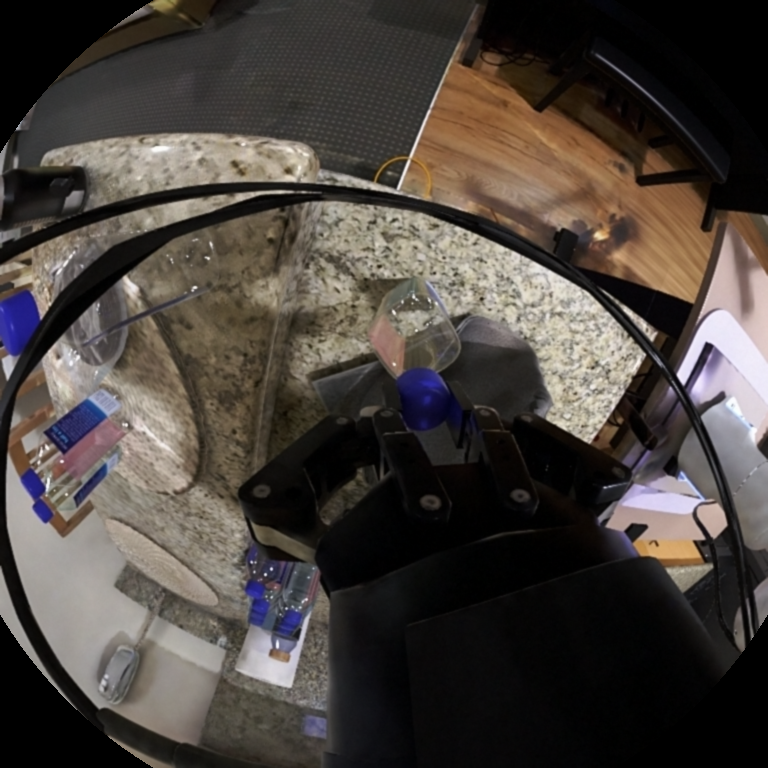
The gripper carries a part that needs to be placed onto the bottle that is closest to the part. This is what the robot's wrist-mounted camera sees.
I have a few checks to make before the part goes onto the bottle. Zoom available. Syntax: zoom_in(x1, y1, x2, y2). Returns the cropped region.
zoom_in(360, 310, 490, 440)
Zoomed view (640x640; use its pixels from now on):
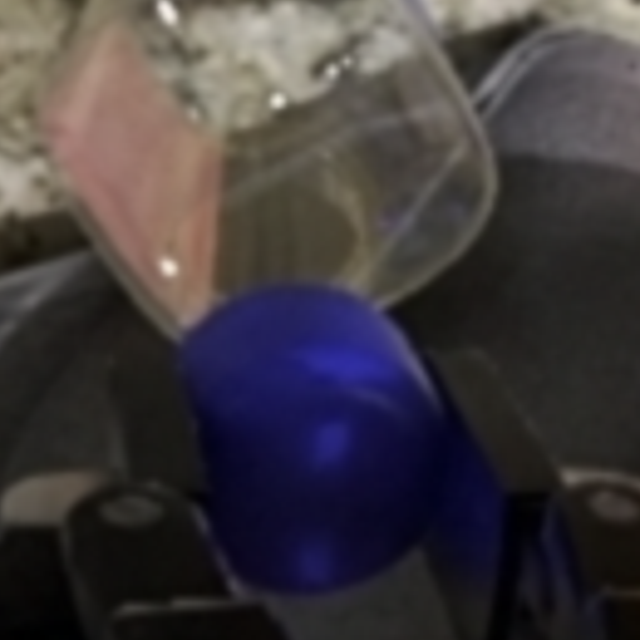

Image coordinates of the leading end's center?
(288, 407)

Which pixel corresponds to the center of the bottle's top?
(267, 277)

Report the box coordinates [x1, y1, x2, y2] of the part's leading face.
[154, 282, 418, 524]

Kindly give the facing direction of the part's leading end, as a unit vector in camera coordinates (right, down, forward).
[-0.07, -0.42, 0.91]

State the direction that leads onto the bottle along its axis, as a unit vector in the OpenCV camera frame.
[0.10, -0.45, 0.89]

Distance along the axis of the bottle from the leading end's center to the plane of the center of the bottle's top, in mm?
18.9 mm

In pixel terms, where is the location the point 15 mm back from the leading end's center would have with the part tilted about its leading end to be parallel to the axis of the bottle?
(288, 474)

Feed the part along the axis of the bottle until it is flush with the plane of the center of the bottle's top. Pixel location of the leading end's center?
(288, 337)

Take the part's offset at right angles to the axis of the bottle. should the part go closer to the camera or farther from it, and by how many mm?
closer to the camera, 8.3 mm

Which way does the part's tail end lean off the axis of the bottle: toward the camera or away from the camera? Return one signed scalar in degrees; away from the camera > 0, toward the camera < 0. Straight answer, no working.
-2

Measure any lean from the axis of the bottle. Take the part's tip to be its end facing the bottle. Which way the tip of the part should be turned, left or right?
It should be turned to the right.

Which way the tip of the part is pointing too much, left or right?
It points too much to the left.

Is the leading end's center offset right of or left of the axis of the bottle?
Right
